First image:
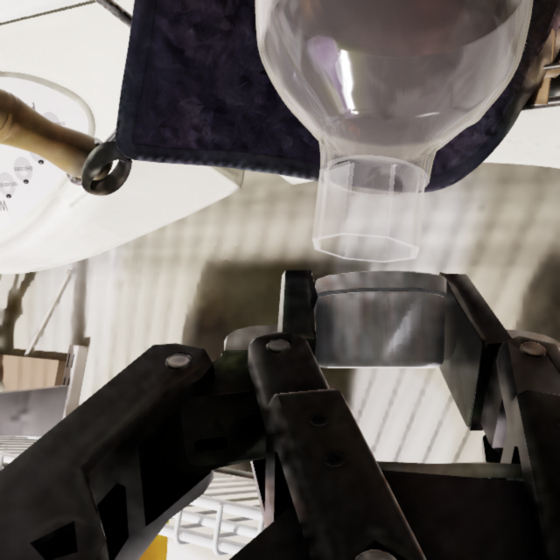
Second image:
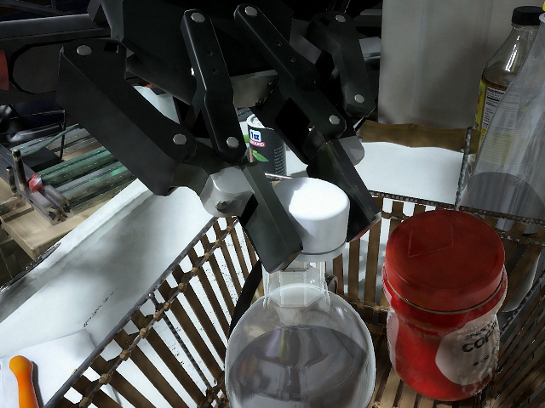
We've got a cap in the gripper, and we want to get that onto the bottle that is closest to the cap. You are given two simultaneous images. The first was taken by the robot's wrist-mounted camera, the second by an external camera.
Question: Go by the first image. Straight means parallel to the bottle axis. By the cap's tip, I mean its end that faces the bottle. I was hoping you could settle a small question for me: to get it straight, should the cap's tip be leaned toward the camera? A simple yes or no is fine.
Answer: No
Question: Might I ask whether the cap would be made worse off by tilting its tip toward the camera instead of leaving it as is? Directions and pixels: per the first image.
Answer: Yes
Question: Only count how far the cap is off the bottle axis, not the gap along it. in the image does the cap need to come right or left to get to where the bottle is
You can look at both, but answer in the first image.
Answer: left
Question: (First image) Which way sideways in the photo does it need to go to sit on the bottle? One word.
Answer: left
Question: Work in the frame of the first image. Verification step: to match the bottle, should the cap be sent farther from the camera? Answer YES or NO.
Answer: NO
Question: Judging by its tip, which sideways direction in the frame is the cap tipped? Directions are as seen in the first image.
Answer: Left
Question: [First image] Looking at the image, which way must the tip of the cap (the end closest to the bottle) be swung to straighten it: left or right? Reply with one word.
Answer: right
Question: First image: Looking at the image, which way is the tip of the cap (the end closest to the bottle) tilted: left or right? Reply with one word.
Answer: left
